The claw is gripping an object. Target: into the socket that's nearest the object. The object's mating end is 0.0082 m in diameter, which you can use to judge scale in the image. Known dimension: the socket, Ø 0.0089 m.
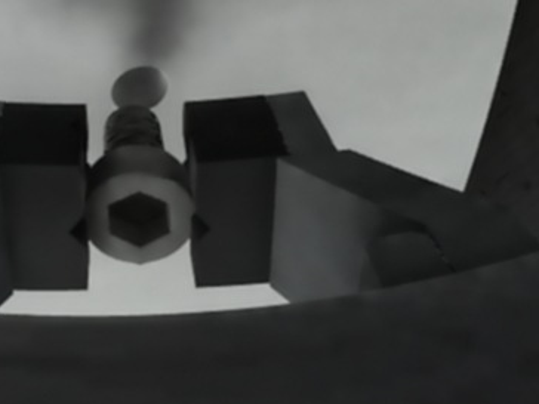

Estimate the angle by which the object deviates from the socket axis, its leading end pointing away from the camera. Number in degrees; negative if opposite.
21

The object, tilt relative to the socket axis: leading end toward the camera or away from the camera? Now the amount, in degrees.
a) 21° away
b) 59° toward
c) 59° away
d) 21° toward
a

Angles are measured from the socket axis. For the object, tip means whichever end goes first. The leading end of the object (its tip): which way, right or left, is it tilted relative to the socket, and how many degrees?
Right, 6°

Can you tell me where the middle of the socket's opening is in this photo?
(140, 89)

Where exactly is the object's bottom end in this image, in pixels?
(132, 128)

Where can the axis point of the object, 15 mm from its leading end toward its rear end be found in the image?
(135, 171)

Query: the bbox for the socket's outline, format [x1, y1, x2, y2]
[112, 66, 168, 112]

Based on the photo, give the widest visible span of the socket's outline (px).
57

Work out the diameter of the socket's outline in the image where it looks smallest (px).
43

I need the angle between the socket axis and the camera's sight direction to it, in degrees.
40

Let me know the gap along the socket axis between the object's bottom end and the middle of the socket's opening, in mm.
8.9

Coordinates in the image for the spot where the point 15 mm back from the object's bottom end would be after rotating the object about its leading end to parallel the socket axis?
(160, 196)

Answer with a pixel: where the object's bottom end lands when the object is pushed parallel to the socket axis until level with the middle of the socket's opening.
(118, 94)

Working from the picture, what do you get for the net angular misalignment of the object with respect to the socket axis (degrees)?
22
